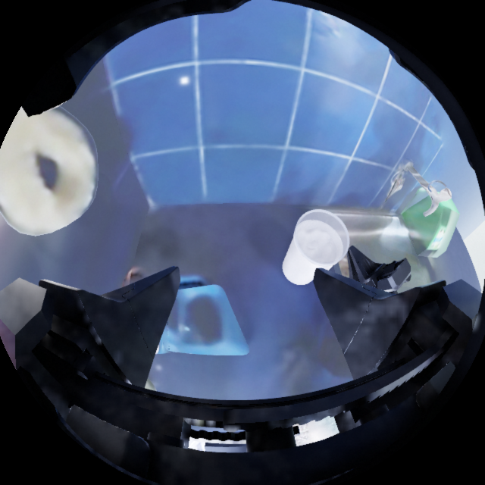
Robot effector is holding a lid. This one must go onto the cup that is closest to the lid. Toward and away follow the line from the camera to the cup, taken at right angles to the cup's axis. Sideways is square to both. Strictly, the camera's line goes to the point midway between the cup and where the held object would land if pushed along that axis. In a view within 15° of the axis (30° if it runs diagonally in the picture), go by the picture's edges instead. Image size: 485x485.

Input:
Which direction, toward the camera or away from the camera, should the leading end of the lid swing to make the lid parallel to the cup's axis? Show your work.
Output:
If it were straight, the lid would be seen about 44° from end-on
It's seen about 31° from end-on
Its top leans 44 - 31 = 13° toward the camera, so its leading end points away from the camera
So: toward
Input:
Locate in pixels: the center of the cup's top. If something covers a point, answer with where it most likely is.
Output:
(319, 241)
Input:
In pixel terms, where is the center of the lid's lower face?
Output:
(322, 237)
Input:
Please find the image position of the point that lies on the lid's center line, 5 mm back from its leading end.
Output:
(323, 236)
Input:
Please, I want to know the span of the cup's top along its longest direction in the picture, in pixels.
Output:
54 px
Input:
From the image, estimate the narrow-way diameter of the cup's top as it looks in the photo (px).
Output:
41 px
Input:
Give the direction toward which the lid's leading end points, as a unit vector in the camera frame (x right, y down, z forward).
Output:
[0.07, 0.35, 0.93]
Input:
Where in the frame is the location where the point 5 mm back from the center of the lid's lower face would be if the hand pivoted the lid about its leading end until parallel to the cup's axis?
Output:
(323, 235)
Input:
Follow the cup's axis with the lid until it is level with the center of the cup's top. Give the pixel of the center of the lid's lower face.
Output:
(319, 240)
